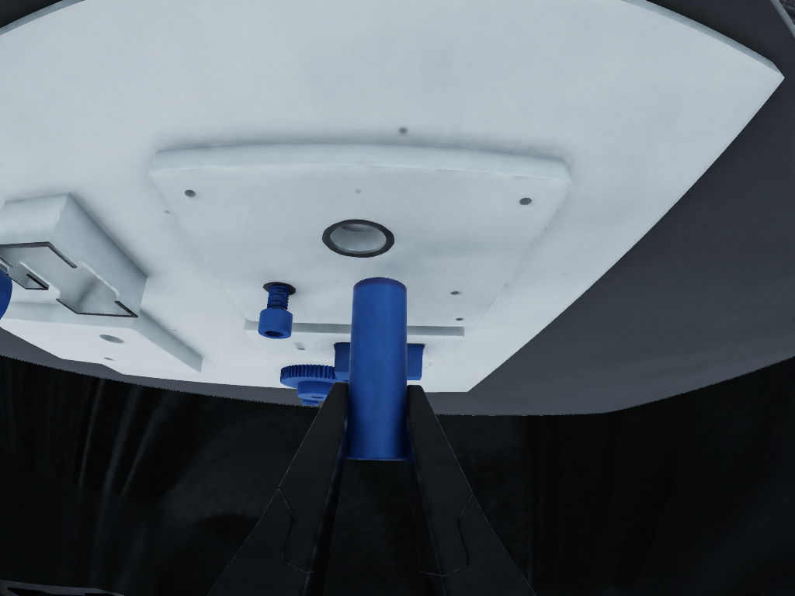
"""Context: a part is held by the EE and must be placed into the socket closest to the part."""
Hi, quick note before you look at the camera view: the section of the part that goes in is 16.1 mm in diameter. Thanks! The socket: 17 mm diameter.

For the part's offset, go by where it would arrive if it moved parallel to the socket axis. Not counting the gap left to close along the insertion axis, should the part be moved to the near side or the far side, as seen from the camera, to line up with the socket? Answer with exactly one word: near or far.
near
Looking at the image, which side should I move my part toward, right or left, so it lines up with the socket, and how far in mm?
Left, 7.2 mm
